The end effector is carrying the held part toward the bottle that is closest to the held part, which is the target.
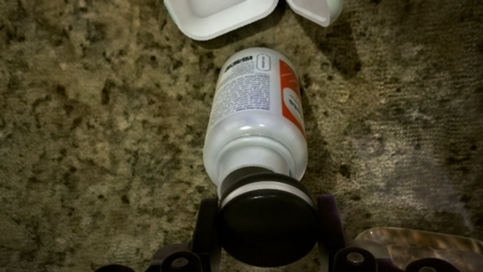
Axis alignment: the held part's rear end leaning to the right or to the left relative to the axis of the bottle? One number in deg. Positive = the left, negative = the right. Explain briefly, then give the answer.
Leading end at (267, 209)
10 mm back along its center line: (267, 227)
If it were straight, that would be at (267, 227)
The difference has a component of 0.3 px to the right
At about 2.55 px/mm, that's 0.3 / 2.55 = 0.1 mm
Its rear end leans asin(0.1 / 10) = 1° that way, so its leading end points to the left
Answer: -1

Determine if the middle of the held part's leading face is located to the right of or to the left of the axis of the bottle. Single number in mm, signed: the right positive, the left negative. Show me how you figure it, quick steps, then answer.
Leading end at (267, 209), bottle at (253, 192)
Gap along the axis ≈ 10.3 mm
Pushed straight on, it lands at (267, 192)
Its miss has a component of 13.6 px to the right
Scale that way ≈ 2.31 px/mm
Offset = 13.6 / 2.31 = 5.9 mm
Answer: 5.9

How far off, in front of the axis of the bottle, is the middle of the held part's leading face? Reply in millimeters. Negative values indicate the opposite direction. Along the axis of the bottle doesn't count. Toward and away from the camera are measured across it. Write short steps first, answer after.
Leading end at (267, 209), bottle at (253, 192)
Gap along the axis ≈ 10.3 mm
Pushed straight on, it lands at (267, 192)
Its miss has a component of 0.6 px toward the viewer
Scale that way ≈ 1.74 px/mm
Offset = 0.6 / 1.74 = 0.3 mm
Answer: 0.3
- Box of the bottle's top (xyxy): [217, 164, 289, 218]
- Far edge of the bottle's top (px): (253, 219)
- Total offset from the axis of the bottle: 5.9 mm
